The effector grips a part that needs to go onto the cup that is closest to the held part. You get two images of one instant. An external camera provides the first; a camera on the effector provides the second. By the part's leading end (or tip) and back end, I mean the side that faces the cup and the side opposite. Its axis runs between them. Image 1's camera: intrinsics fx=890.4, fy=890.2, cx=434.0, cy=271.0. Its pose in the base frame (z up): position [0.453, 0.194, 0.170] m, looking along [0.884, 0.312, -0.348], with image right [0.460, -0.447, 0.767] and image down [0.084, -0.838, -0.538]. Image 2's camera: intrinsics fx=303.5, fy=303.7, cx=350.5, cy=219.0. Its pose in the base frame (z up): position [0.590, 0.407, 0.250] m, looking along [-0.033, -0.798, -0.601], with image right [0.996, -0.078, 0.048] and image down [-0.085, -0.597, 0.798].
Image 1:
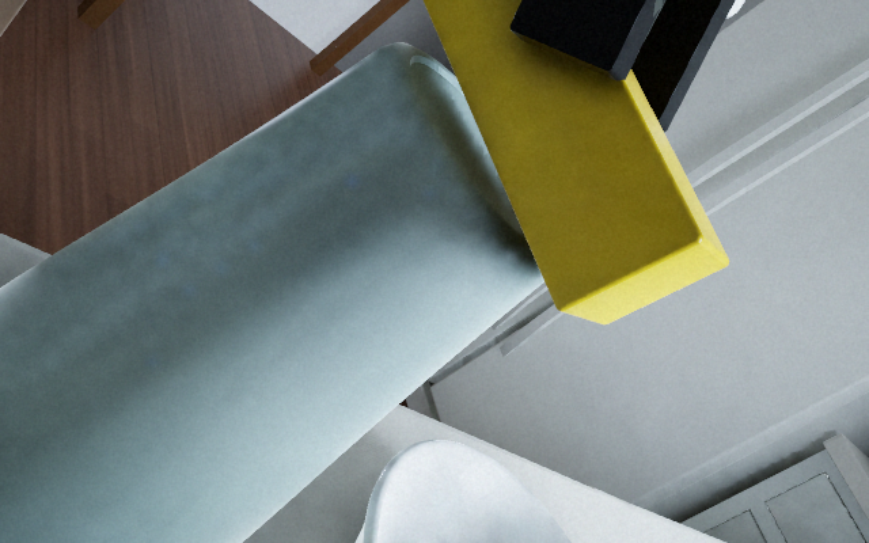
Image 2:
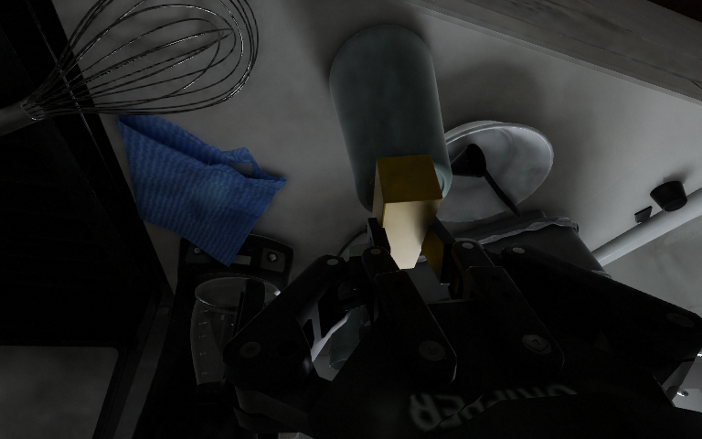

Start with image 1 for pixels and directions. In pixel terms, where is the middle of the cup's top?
(481, 152)
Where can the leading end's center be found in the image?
(499, 133)
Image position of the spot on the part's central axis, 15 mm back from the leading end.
(565, 93)
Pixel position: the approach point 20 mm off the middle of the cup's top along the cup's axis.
(560, 93)
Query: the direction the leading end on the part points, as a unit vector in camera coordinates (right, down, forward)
[-0.82, 0.45, 0.36]
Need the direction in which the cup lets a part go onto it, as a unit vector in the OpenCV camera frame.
[-0.77, 0.54, 0.35]
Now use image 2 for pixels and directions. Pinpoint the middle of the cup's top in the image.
(404, 191)
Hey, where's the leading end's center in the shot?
(394, 202)
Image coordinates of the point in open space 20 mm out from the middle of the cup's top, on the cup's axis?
(409, 217)
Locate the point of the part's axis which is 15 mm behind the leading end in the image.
(398, 224)
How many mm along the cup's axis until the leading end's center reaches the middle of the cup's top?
7 mm
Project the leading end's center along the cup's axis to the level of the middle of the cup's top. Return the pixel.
(393, 194)
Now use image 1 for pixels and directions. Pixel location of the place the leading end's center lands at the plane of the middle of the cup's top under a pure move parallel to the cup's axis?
(471, 153)
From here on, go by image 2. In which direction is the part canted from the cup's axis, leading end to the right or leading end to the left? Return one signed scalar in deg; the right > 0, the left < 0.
-0.4
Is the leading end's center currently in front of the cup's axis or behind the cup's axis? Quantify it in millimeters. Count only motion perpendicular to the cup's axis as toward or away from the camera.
1 mm behind
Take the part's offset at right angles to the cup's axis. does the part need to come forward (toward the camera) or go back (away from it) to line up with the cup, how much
forward, 1 mm
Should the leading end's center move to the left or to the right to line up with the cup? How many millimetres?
7 mm right
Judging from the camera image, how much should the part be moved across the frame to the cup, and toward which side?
7 mm toward the right
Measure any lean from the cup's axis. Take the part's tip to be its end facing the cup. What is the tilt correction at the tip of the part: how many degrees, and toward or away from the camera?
5.9° away from the camera
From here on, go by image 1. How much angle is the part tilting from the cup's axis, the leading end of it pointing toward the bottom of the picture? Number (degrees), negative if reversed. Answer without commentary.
-5.8
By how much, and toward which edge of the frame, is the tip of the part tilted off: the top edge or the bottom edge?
5.8° toward the top edge
